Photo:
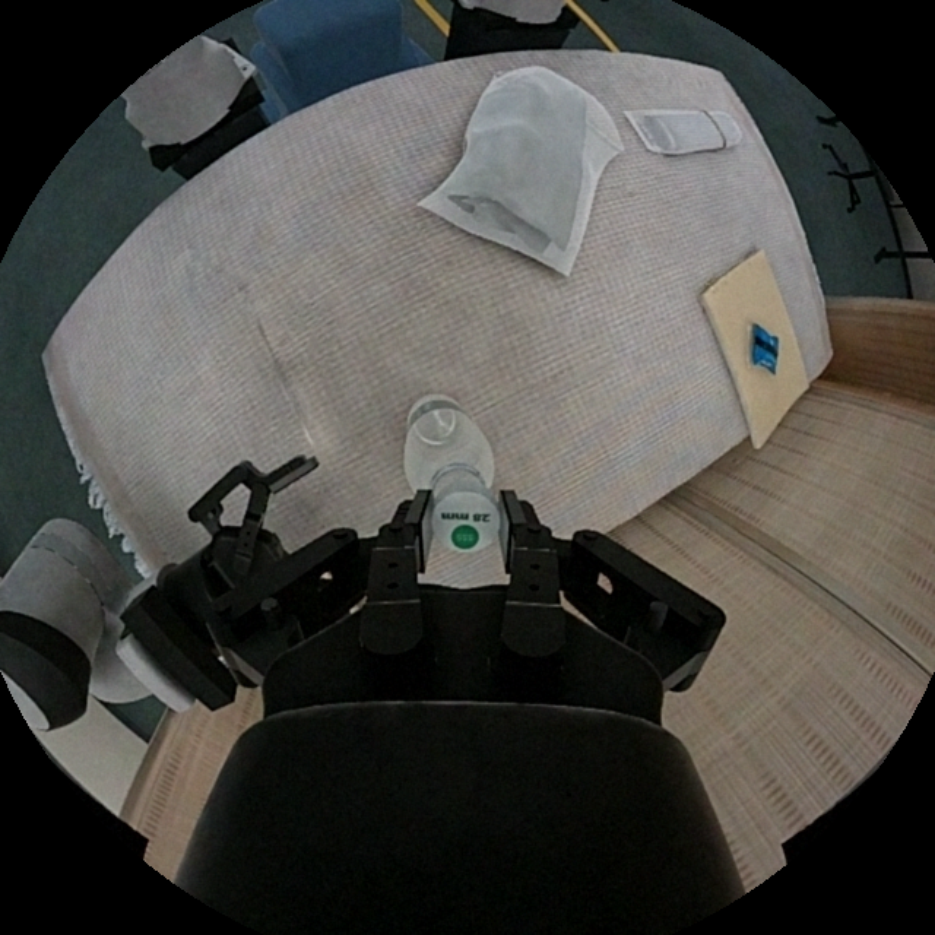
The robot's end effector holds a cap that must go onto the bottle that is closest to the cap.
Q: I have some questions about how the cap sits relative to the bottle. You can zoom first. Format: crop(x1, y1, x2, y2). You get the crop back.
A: crop(400, 450, 550, 600)
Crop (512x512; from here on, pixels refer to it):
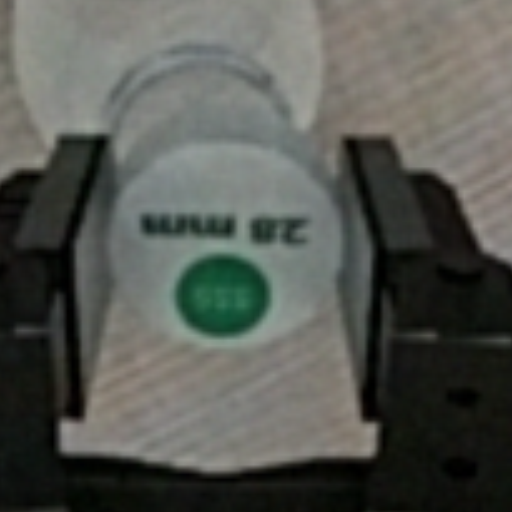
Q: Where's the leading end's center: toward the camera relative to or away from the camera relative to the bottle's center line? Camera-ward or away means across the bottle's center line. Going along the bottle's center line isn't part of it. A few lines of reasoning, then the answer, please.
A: Leading end at [224, 206], bottle at [209, 178]
Gap along the axis ≈ 15.8 mm
Pushed straight on, it lands at [209, 164]
Its miss has a component of 13.5 px toward the camera
Scale that way ≈ 6.16 px/mm
Offset = 13.5 / 6.16 = 2.2 mm
Answer: toward
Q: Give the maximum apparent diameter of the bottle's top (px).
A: 175 px
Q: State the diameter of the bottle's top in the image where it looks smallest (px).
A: 158 px
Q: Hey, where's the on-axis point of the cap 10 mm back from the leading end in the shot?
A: [224, 237]
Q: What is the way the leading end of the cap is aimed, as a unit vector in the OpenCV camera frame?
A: [0.00, -0.28, 0.96]
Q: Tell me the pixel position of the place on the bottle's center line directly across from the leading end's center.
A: [224, 222]
